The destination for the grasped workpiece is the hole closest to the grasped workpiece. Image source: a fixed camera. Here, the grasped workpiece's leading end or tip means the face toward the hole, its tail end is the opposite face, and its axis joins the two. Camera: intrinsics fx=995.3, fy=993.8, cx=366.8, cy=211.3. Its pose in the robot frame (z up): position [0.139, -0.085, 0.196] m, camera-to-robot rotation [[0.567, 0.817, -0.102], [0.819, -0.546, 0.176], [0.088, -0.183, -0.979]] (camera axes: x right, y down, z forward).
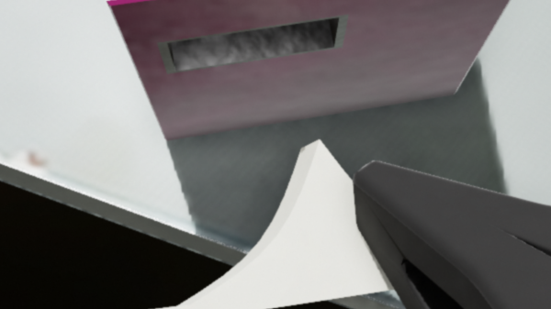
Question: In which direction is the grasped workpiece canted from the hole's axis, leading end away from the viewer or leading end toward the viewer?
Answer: toward
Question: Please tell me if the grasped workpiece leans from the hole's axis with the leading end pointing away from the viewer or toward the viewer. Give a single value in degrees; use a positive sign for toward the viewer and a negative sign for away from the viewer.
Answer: 6
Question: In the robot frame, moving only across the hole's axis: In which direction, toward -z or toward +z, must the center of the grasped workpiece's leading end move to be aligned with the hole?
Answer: +z
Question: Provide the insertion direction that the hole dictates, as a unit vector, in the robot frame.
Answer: [-0.92, 0.40, 0.00]
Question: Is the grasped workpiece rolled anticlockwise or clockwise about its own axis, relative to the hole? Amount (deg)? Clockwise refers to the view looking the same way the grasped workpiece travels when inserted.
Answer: clockwise, 17 degrees
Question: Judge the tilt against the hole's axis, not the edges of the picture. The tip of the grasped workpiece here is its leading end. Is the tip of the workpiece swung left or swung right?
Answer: It's swung right.
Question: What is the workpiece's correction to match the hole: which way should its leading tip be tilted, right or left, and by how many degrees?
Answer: Left, 3 degrees
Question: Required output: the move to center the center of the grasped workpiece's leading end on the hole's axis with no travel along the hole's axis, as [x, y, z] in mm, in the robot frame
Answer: [-2.7, -6.2, 13.1]
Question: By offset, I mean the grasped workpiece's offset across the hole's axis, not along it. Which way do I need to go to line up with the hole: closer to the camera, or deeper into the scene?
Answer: Closer to the camera.
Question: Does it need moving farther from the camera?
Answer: No.
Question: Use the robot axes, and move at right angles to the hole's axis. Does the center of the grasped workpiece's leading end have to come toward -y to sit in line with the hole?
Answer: yes
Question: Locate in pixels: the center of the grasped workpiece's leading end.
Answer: [310, 143]
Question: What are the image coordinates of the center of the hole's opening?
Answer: [254, 45]
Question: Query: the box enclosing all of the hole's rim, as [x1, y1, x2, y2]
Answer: [166, 17, 339, 71]
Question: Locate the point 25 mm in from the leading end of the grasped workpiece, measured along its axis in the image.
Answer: [331, 292]
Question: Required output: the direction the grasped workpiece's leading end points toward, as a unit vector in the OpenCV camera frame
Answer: [-0.14, -0.99, 0.05]
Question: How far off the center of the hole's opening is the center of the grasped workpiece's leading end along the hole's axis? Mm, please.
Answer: 13.7 mm
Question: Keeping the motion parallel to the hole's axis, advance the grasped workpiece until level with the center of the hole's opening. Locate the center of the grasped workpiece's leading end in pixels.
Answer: [296, 66]
